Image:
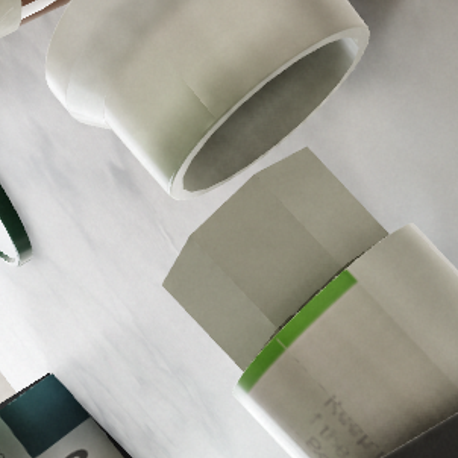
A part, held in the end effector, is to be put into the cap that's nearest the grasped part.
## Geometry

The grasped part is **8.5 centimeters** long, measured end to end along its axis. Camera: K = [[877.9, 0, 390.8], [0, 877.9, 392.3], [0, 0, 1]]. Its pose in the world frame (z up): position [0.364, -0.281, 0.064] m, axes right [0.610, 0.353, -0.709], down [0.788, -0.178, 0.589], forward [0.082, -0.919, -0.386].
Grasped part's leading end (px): [241, 222]
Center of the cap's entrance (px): [271, 117]
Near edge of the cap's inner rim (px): [257, 89]
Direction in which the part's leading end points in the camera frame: [-0.68, -0.73, -0.01]
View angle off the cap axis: 77.2°
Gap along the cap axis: 6.4 mm
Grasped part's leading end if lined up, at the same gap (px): [308, 162]
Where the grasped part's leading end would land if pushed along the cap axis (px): [205, 178]
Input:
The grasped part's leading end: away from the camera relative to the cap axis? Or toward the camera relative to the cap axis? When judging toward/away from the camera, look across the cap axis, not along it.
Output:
Away
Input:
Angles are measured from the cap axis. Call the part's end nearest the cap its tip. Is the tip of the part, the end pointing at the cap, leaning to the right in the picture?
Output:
No
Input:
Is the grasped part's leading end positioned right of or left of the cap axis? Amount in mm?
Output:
Left, 10.2 mm
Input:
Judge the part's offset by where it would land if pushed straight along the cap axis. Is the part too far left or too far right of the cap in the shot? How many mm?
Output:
Left, 10.2 mm
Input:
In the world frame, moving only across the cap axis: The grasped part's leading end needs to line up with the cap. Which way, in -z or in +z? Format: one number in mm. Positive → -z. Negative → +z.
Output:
8.4
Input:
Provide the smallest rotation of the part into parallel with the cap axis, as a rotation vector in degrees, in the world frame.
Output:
[0, -2, -6]
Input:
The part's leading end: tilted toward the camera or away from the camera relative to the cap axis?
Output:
Away
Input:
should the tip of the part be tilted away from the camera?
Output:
no
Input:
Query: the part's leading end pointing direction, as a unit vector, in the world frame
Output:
[-0.99, -0.11, 0.06]
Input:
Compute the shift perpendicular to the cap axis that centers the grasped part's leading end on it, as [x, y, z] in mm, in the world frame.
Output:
[-0.3, 6.2, -8.4]
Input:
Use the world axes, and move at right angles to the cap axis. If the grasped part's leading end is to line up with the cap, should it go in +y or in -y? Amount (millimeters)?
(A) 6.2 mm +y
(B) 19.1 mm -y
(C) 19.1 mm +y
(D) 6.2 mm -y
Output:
A
